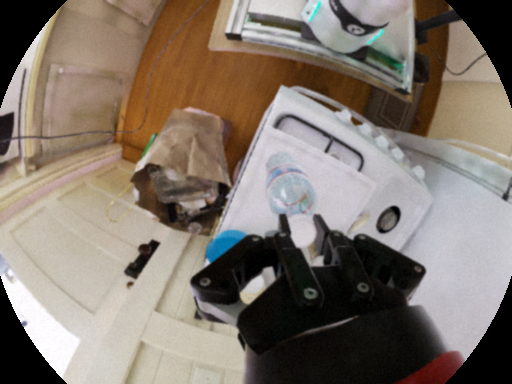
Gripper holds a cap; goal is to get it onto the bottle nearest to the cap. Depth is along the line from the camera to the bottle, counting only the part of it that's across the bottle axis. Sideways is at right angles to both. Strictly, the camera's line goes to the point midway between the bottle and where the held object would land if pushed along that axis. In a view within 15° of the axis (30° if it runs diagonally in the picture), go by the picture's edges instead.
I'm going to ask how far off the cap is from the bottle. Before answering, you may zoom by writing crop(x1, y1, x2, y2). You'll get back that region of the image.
crop(250, 170, 350, 270)
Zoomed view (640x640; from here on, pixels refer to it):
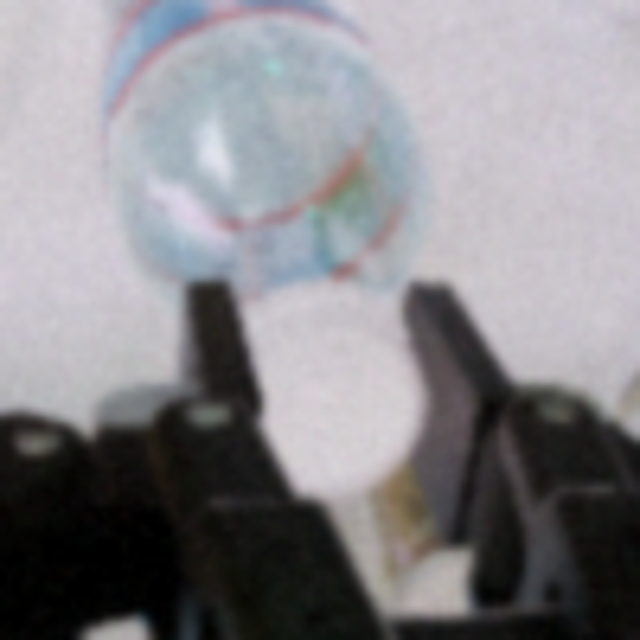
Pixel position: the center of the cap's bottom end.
[314, 367]
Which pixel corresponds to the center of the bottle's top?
[316, 329]
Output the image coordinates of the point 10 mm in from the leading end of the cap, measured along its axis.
[325, 403]
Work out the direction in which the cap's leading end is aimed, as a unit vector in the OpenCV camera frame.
[0.06, -0.31, 0.95]
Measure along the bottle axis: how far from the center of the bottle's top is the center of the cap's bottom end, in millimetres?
13.5 mm
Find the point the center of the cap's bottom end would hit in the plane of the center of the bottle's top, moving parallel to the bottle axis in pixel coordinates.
[299, 318]
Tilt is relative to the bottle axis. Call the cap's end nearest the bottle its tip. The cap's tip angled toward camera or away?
away
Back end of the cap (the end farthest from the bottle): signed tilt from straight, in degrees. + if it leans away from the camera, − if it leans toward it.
-5.8°
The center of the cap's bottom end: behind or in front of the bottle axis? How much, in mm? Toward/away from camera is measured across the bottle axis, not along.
In front, 2.9 mm
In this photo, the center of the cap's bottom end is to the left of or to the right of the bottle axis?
Left
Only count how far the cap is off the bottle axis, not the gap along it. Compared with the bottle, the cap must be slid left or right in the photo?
Right
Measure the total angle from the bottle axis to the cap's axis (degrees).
5.8 degrees
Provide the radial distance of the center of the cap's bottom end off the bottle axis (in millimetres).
3.5 mm
